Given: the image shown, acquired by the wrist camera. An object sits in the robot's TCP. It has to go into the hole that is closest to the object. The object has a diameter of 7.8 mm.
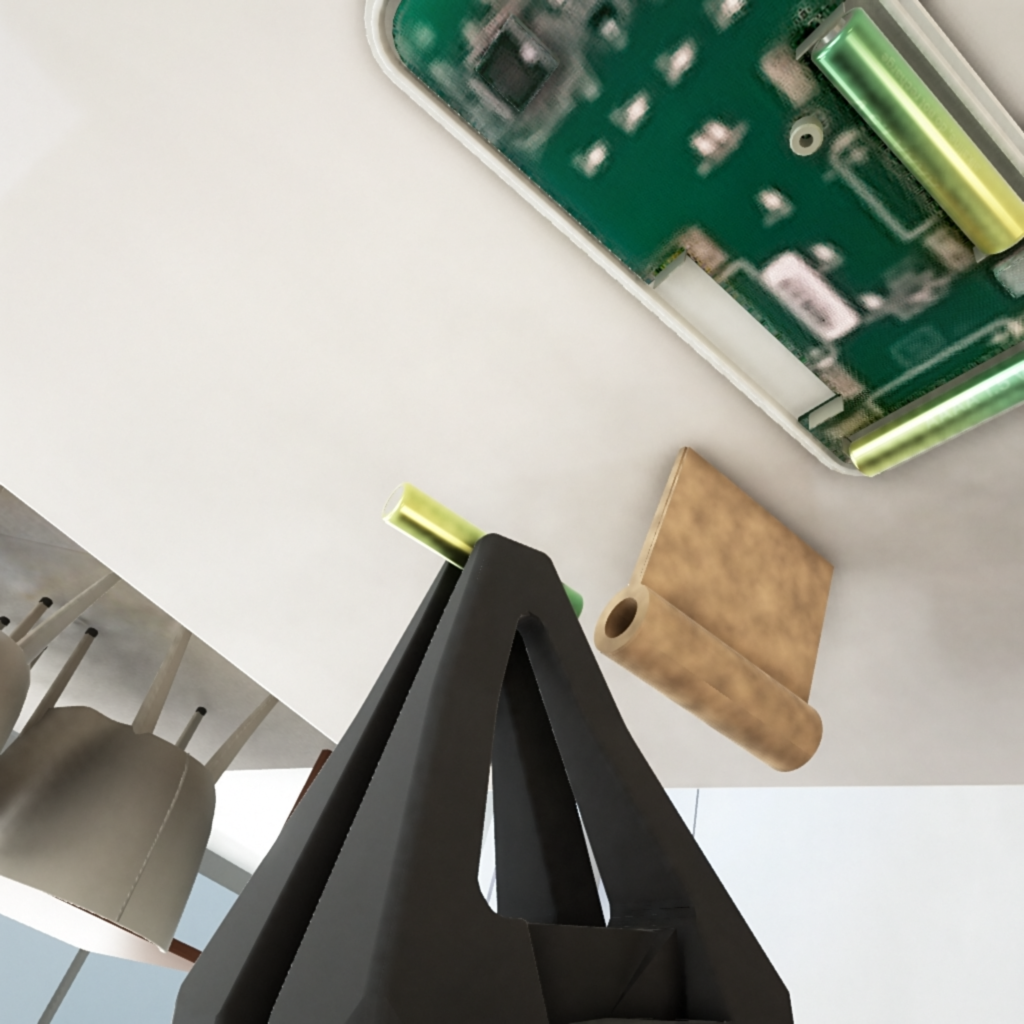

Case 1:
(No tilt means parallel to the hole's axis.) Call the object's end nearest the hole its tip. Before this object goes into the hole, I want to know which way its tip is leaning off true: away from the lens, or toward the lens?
Away from the lens
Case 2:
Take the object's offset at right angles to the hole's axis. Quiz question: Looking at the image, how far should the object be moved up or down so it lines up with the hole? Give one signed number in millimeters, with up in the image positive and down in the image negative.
+5 mm
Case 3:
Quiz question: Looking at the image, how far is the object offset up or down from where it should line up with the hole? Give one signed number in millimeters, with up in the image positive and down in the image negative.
-5 mm
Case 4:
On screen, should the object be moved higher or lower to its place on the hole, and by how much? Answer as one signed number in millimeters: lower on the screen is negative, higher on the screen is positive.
+5 mm
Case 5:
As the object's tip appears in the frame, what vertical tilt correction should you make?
Tip tilted down
